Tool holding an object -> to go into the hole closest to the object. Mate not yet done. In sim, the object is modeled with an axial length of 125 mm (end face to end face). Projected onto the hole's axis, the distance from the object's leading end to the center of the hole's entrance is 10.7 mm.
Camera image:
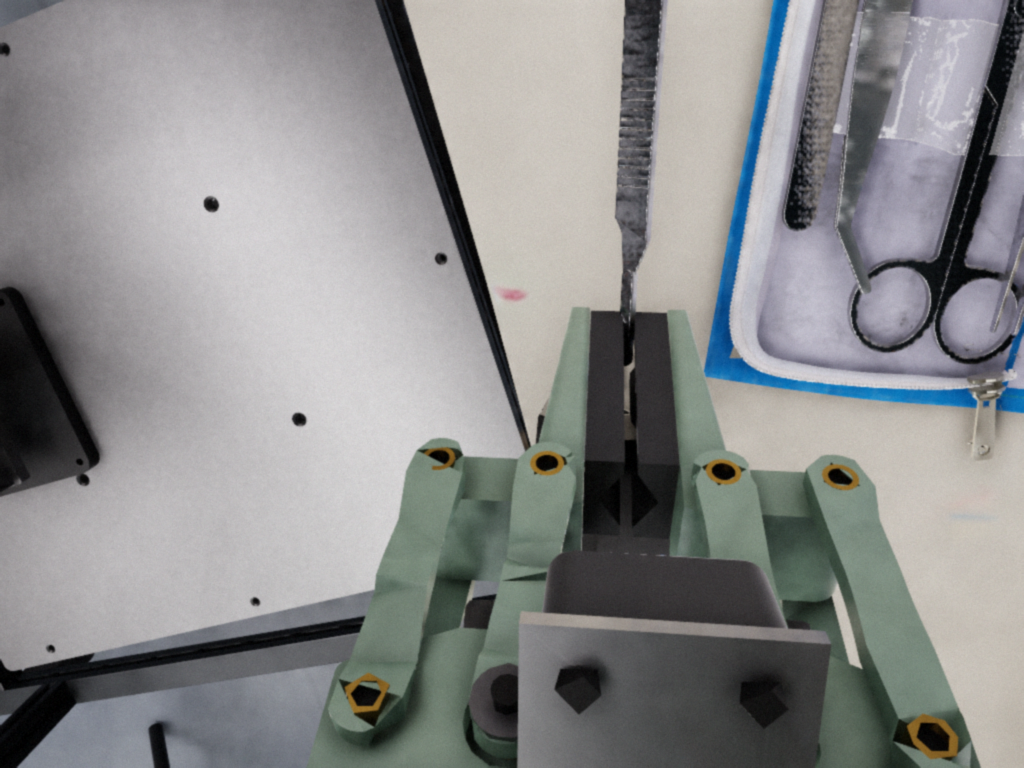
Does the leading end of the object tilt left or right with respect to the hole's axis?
right
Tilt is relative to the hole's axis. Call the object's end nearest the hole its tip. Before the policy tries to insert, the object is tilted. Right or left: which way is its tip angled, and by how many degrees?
Right, 3.9 degrees
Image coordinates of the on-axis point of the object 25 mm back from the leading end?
(630, 260)
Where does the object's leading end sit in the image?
(624, 365)
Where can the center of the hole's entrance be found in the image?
(618, 411)
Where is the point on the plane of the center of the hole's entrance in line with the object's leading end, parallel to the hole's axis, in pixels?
(619, 408)
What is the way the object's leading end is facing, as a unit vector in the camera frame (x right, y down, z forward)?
[-0.01, 0.95, 0.33]
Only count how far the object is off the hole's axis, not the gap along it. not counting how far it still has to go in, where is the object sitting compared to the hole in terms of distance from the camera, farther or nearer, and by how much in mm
farther, 2.5 mm
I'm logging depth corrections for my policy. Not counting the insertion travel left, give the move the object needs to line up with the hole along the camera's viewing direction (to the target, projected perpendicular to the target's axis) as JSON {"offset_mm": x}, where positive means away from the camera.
{"offset_mm": -2.5}
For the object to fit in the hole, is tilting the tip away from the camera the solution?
No
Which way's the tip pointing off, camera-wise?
Away from the camera.
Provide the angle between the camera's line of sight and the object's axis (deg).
72.5
